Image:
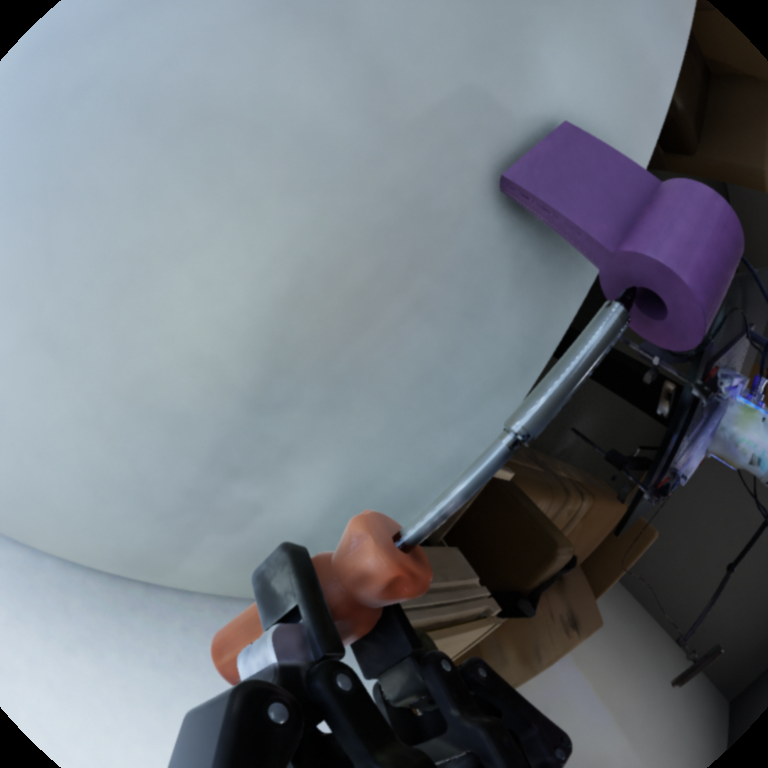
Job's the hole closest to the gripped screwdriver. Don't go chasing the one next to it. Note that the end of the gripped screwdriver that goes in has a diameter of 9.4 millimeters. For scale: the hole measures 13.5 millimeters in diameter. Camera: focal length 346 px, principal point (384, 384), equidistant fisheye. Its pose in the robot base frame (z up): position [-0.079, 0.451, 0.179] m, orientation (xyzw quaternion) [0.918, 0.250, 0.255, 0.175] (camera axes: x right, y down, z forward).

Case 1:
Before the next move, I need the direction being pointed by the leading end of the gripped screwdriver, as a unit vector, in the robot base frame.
[0.21, 0.98, 0.00]
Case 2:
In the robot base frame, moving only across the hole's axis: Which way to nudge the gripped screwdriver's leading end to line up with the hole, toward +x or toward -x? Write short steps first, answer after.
Move toward the bottom of the picture ≈ 6.5 mm, along [0.50, -0.11, 0.86]
Move away from the viewer ≈ 3.1 mm, along [0.84, -0.18, -0.51]
x: 6.5 × 0.5 + 3.1 × 0.84 = 5.9 mm
Final answer: +x
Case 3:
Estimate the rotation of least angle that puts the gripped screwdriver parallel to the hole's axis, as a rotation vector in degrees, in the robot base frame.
[0, 0, 0]
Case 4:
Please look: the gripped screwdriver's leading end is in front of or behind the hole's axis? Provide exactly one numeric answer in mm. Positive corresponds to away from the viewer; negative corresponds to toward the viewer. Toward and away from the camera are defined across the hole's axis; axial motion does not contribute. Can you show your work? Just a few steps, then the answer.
Leading end at (635, 287), hole at (649, 304)
Gap along the axis ≈ 0.7 mm
Pushed straight in, it lands at (636, 285)
Its miss has a component of 5.6 px toward the viewer
Scale that way ≈ 1.8 px/mm
Offset = 5.6 / 1.8 = 3.1 mm
Final answer: -3.1
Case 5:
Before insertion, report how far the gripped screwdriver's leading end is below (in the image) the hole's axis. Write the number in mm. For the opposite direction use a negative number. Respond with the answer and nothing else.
-6.5
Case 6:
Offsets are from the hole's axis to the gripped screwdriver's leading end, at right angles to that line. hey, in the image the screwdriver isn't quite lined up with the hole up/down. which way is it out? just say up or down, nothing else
up
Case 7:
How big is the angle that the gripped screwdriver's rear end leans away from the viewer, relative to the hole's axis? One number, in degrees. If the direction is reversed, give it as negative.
0
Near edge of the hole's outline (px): (657, 294)
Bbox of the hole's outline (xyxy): [632, 286, 667, 320]
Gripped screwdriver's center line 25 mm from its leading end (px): (593, 345)
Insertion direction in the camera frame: [0.69, -0.72, -0.07]
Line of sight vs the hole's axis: 55°
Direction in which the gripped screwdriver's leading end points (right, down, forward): [0.69, -0.72, -0.07]
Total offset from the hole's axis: 7.3 mm
